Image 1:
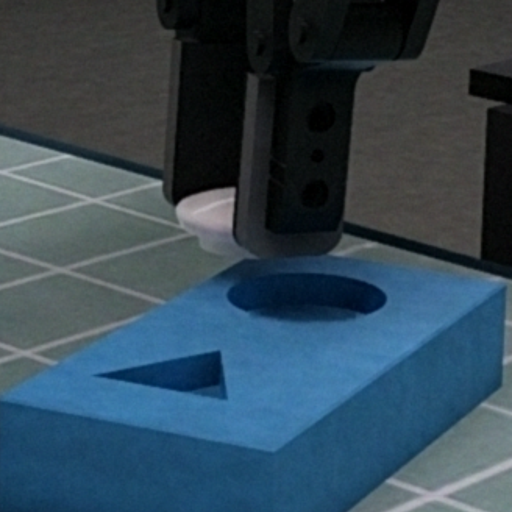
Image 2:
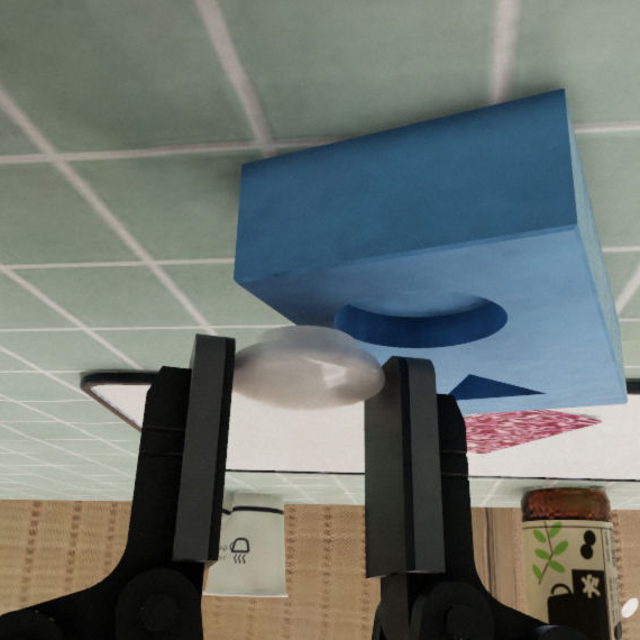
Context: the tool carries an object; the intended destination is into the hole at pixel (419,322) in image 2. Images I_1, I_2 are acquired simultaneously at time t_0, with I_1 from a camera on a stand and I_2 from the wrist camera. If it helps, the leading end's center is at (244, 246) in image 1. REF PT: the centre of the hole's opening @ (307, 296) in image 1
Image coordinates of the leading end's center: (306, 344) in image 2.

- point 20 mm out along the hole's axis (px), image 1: (309, 202)
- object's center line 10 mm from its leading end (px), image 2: (304, 395)
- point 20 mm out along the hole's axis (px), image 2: (421, 425)
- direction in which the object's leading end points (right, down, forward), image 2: [0.02, -0.92, 0.38]
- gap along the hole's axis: 0.0054 m
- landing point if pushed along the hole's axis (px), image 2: (307, 317)
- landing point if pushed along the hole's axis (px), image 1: (244, 270)
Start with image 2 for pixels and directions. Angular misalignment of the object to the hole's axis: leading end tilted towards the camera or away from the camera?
away
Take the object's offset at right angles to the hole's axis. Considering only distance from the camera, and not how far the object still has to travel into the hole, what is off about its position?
It is too close to the camera
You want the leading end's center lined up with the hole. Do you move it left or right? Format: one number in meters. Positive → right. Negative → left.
0.0216
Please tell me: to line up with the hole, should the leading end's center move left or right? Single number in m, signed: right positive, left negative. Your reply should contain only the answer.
0.0216
